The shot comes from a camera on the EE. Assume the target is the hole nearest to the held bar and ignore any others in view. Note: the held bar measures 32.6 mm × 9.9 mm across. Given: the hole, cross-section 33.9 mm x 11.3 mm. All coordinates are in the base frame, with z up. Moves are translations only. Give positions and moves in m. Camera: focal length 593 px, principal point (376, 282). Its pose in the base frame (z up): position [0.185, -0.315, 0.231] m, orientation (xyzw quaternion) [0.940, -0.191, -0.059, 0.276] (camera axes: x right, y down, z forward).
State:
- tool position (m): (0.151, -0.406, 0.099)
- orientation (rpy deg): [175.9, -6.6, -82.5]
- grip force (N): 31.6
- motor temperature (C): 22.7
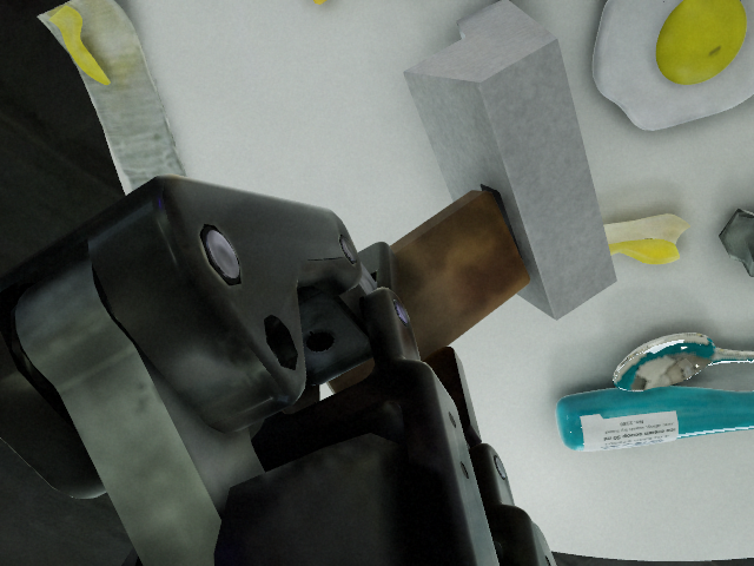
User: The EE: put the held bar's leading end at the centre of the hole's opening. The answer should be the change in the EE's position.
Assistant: (0.001, -0.002, -0.004)
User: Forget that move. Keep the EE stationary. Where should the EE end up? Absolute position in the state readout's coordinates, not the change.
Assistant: (0.151, -0.406, 0.099)
